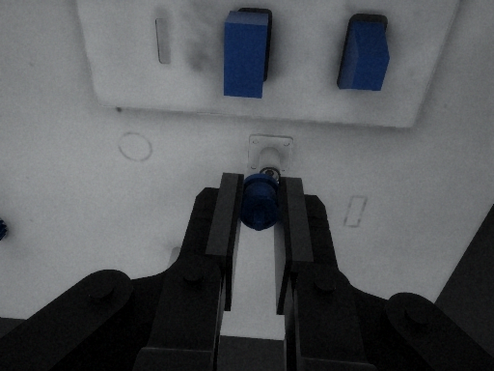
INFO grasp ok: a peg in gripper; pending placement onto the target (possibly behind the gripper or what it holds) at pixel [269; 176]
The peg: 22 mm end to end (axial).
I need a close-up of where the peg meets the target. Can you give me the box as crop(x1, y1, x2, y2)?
crop(190, 120, 320, 250)
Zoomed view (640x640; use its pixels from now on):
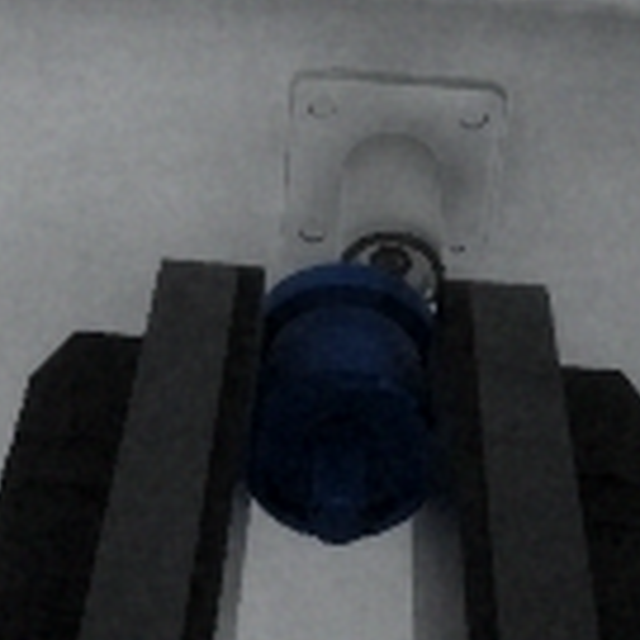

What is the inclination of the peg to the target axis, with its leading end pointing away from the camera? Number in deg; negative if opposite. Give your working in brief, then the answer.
If it were straight, the peg would be seen about 37° from end-on
It's seen about 29° from end-on
Its tail end leans 37 - 29 = 8° nearer to the camera, so its leading end points further from the camera
Answer: 8

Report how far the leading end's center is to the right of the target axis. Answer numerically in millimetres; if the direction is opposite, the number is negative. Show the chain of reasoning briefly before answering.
Leading end at [343, 347], target at [389, 280]
Gap along the axis ≈ 11.0 mm
Pushed straight on, it lands at [347, 261]
Its miss has a component of 43.5 px to the left
Scale that way ≈ 12.97 px/mm
Offset = 43.5 / 12.97 = 3.4 mm
Answer: -3.4

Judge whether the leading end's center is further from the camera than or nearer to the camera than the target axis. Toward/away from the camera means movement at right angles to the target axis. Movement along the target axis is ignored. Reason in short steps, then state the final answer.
Leading end at [343, 347], target at [389, 280]
Gap along the axis ≈ 11.0 mm
Pushed straight on, it lands at [347, 261]
Its miss has a component of 18.4 px nearer to the camera
Scale that way ≈ 10.66 px/mm
Offset = 18.4 / 10.66 = 1.7 mm
Answer: Nearer

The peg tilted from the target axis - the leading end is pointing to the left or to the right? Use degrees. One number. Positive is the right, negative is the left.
-1
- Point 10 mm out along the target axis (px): [389, 359]
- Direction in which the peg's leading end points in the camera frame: [0.05, -0.48, 0.88]
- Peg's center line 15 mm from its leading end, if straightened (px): [336, 486]
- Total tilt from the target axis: 8°
